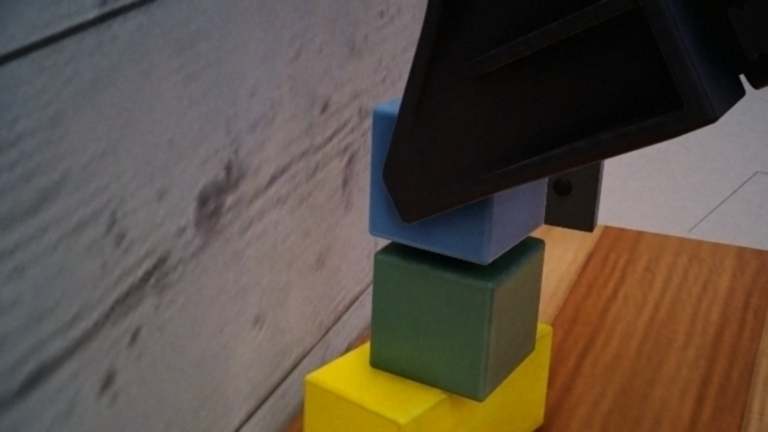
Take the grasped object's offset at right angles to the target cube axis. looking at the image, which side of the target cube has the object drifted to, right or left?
left

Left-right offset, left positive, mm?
1.2 mm

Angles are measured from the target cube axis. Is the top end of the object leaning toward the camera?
No

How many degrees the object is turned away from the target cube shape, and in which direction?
2° clockwise

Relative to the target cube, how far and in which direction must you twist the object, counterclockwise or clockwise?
Twist it 2° counterclockwise.

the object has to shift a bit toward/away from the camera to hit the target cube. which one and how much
away, 1.1 mm
